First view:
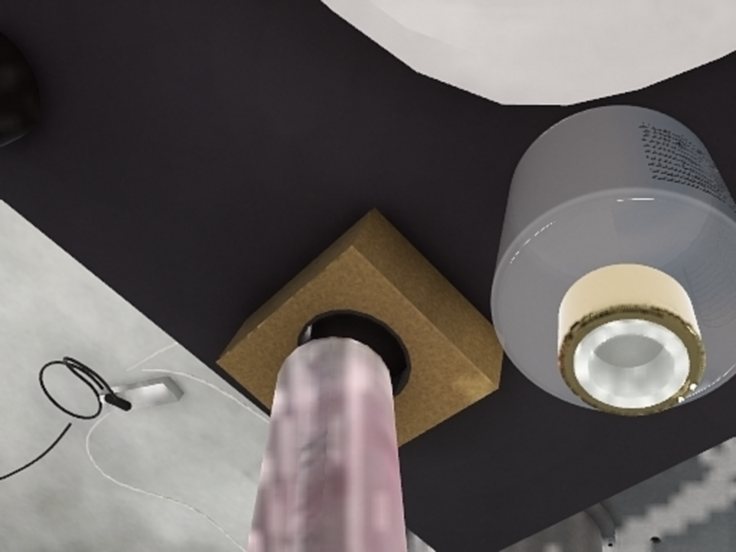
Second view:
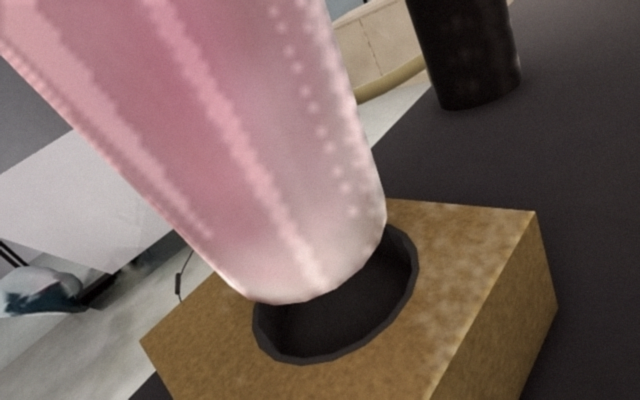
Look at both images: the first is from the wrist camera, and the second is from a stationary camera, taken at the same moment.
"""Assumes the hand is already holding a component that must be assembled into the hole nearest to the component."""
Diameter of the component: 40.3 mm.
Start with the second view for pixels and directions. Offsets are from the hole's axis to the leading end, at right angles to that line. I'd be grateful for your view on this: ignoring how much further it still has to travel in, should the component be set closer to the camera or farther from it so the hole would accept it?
closer
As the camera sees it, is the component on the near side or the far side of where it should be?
the far side
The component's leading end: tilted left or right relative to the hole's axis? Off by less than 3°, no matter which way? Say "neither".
neither
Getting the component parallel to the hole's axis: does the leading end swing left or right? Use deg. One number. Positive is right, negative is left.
1
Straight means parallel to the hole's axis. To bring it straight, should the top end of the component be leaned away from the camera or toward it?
Lean it 17 degrees away from the camera.
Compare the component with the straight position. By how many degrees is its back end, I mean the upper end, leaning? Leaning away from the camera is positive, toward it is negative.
-17°
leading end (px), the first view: (334, 387)
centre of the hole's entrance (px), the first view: (352, 359)
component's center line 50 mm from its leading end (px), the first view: (330, 483)
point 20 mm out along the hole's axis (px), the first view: (337, 393)
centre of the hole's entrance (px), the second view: (330, 280)
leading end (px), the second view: (299, 222)
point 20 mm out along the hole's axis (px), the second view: (291, 219)
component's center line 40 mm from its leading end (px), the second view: (204, 62)
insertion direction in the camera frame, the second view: [0.45, 0.78, 0.44]
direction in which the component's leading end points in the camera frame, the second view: [0.32, 0.66, 0.68]
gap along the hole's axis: 17 mm
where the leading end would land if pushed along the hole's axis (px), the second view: (331, 274)
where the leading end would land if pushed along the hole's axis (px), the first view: (347, 357)
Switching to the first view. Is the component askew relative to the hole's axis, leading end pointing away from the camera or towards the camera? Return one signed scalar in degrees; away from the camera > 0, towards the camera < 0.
12
